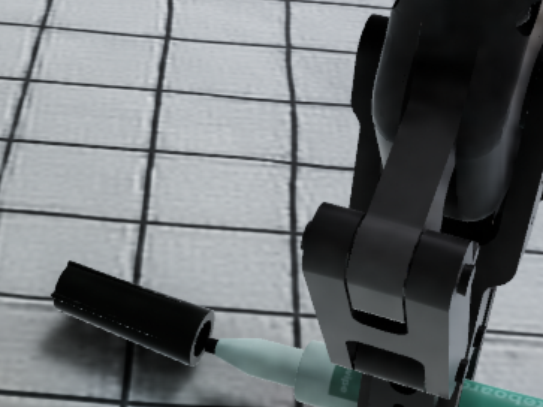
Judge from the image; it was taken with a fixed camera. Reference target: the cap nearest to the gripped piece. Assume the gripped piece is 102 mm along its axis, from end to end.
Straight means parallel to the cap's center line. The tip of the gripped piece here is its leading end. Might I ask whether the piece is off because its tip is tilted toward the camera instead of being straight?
No
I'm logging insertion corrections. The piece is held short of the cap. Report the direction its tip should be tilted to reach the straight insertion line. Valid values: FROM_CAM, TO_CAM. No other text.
TO_CAM
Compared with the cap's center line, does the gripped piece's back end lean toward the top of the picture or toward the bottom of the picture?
Up
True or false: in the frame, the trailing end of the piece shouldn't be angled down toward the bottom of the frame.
False
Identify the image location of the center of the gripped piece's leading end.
[207, 344]
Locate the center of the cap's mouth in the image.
[202, 338]
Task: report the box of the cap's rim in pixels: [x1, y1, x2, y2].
[194, 320, 210, 356]
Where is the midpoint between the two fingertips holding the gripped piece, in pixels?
[417, 394]
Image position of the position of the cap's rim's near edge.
[197, 336]
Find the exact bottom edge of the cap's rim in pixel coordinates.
[195, 356]
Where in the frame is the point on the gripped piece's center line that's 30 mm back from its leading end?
[315, 373]
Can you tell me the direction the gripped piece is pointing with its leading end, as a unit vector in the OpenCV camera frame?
[-0.91, -0.25, 0.34]
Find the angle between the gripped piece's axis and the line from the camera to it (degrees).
70.5°
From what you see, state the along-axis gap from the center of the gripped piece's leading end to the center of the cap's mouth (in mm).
2.2 mm
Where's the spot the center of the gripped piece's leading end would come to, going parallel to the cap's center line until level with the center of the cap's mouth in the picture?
[199, 341]
